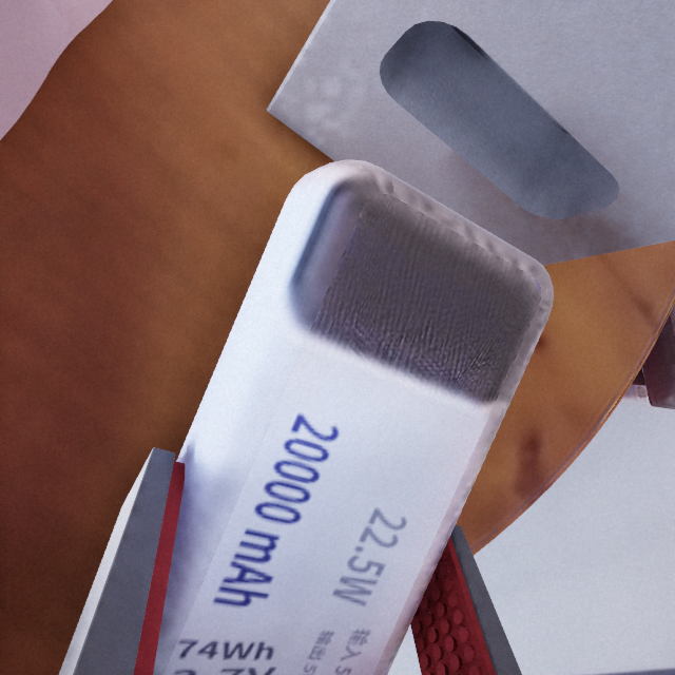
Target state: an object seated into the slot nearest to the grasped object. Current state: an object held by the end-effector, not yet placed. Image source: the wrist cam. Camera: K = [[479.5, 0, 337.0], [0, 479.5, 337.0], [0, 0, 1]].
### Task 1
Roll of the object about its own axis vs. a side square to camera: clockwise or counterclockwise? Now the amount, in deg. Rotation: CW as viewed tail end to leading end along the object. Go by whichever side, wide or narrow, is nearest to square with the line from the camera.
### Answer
29° clockwise
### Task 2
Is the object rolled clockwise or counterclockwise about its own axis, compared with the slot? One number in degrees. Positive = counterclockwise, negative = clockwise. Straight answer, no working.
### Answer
-2
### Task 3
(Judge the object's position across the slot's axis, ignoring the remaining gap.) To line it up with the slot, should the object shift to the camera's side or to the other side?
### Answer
the other side
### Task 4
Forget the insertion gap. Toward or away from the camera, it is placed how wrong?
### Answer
Too much toward the camera
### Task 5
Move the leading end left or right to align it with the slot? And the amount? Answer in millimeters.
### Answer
4.7 mm right
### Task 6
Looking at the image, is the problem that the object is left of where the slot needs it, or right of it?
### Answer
It's left of it.
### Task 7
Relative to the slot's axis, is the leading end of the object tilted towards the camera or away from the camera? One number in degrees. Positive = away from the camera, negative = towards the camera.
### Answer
-14
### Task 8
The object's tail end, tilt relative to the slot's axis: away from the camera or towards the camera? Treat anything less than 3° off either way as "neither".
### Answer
away
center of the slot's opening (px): (499, 136)
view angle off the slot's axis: 51°
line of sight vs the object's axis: 75°
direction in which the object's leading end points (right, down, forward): [0.39, -0.92, -0.05]
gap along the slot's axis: 29.8 mm
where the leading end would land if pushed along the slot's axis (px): (487, 118)
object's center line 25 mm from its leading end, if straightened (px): (401, 304)
